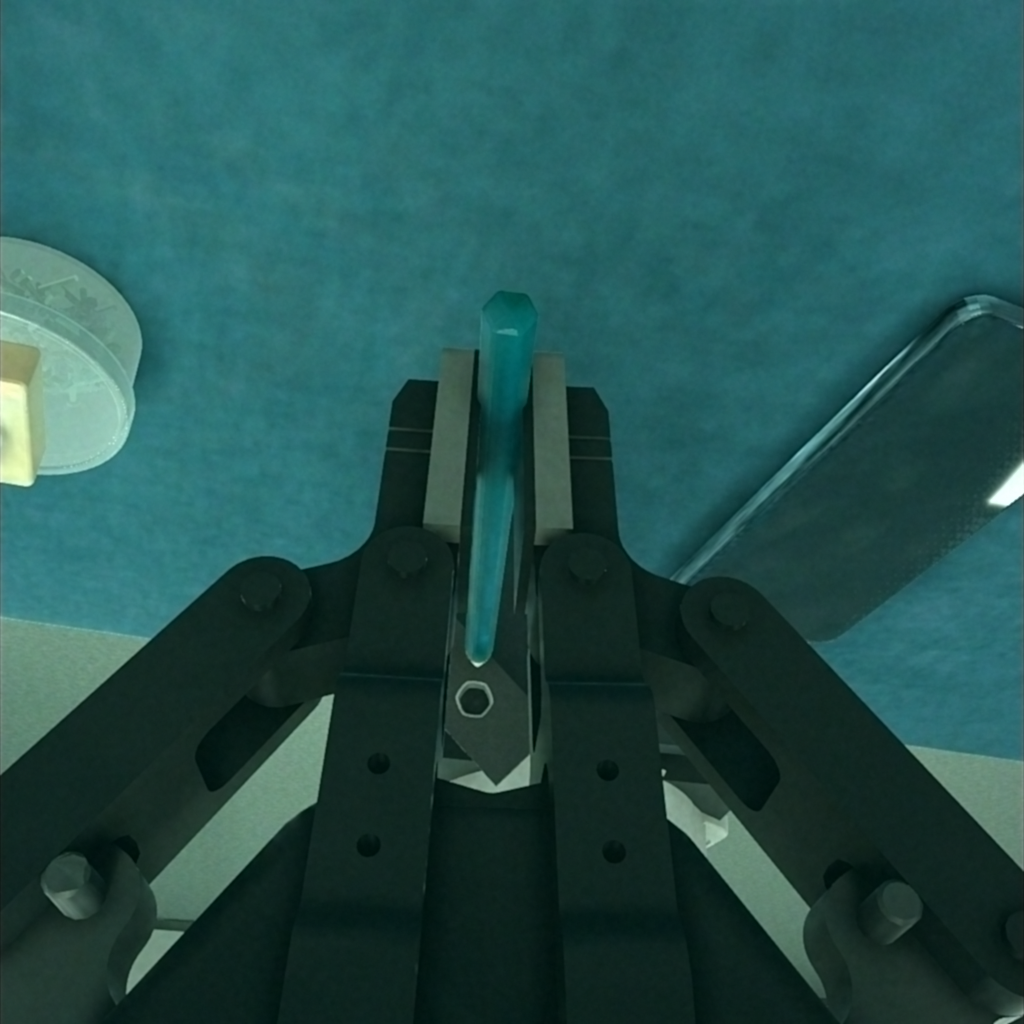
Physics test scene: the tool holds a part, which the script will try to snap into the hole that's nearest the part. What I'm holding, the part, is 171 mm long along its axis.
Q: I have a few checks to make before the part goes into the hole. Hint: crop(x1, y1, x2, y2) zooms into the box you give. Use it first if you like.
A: crop(390, 560, 550, 720)
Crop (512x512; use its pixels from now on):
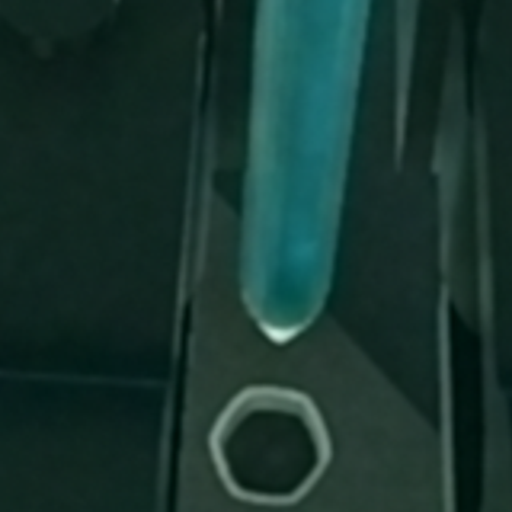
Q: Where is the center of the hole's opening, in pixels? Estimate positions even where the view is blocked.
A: x=270, y=445
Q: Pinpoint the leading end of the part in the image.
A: x=279, y=340
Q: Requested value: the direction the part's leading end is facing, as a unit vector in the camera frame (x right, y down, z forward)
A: [-0.06, 0.41, 0.91]
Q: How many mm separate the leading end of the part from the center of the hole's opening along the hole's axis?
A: Hard to tell from nearly end-on: about 0 to 21 mm. A side view would help.
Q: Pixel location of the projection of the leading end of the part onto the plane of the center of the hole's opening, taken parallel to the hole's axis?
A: x=279, y=342
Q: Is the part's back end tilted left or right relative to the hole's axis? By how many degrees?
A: Right, 1°
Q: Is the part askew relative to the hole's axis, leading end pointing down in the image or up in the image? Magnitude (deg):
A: Down, 11°
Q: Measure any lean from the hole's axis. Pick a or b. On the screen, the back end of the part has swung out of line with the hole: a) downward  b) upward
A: b
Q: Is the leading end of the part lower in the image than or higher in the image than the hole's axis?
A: Higher
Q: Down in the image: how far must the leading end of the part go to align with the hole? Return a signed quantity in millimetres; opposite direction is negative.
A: 9
